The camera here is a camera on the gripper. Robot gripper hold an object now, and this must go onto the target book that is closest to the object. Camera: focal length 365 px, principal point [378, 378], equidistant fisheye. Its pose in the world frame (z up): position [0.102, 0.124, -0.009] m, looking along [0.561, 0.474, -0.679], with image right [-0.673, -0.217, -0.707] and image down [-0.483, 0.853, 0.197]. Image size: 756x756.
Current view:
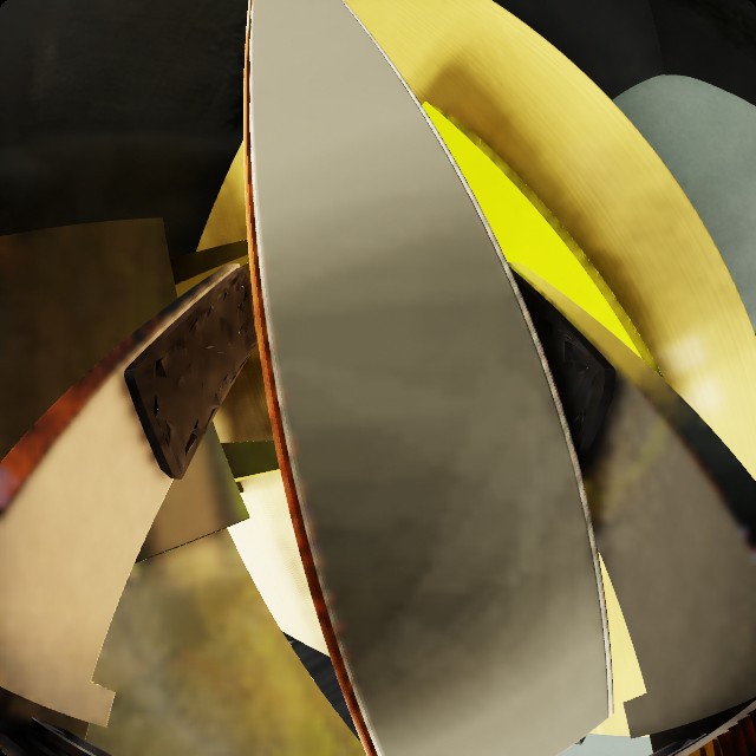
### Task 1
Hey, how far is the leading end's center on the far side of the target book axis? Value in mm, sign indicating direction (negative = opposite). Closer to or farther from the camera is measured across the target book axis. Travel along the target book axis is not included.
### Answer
-10.4

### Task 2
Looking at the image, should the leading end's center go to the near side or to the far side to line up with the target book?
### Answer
Far side

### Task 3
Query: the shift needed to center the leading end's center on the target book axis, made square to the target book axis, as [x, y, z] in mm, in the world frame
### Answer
[-3.0, 24.6, 0.0]

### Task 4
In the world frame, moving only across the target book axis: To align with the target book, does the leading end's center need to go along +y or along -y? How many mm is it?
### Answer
+y, 24.6 mm

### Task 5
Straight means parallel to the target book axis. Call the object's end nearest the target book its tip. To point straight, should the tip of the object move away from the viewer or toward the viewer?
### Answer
away

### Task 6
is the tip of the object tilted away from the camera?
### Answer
no

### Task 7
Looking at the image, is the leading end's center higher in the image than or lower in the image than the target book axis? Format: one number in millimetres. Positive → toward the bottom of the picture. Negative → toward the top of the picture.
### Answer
-22.5

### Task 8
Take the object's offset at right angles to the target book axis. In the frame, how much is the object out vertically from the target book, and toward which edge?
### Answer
22.5 mm, toward the top edge

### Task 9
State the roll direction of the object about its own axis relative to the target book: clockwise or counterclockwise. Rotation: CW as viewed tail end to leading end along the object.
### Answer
Clockwise

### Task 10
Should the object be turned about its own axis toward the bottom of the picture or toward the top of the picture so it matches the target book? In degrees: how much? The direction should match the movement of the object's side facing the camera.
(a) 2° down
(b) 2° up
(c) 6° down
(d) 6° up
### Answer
d

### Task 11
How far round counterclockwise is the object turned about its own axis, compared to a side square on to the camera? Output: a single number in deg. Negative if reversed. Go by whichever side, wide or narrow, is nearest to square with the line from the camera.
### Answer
27

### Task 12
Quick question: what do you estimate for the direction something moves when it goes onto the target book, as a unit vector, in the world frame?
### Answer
[0.00, 0.00, -1.00]

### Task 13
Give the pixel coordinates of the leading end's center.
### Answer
[359, 312]

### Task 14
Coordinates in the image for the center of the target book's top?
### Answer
[445, 347]

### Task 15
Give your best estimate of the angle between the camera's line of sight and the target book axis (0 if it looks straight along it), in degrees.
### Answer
36°

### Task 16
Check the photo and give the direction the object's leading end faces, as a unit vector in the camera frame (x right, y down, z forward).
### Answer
[0.94, -0.16, 0.30]

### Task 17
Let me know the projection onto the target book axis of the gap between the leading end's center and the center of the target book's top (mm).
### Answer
67.5 mm

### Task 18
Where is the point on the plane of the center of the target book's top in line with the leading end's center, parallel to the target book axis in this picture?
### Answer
[454, 303]

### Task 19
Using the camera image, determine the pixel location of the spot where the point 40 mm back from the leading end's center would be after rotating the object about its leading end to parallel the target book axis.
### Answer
[270, 322]
